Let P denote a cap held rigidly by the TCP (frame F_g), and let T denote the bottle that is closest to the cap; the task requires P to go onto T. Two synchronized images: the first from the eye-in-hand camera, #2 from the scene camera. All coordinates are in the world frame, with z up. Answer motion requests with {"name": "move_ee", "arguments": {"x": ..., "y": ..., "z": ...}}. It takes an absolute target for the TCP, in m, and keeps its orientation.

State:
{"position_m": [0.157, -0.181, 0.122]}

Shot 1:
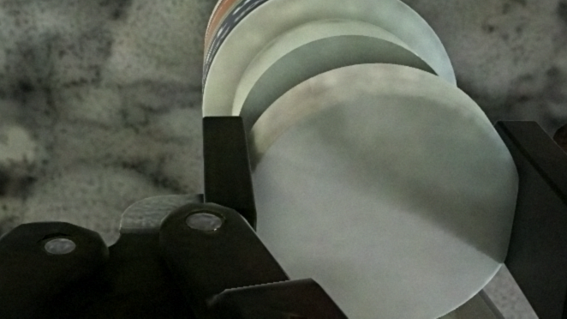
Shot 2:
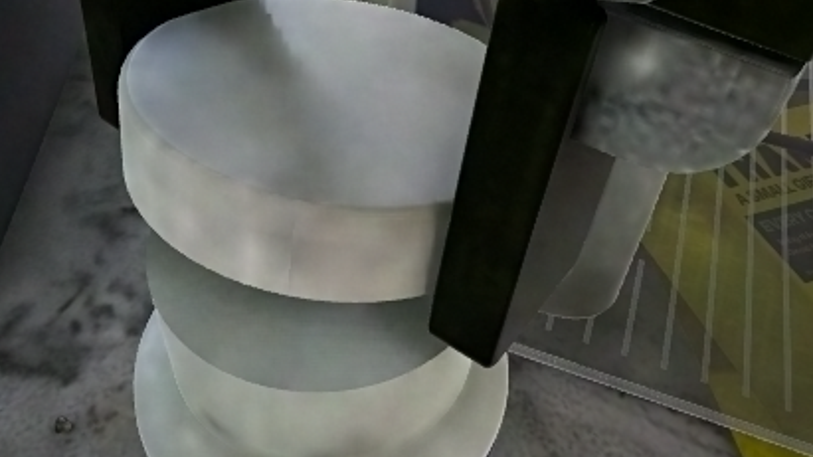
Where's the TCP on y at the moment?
-0.181
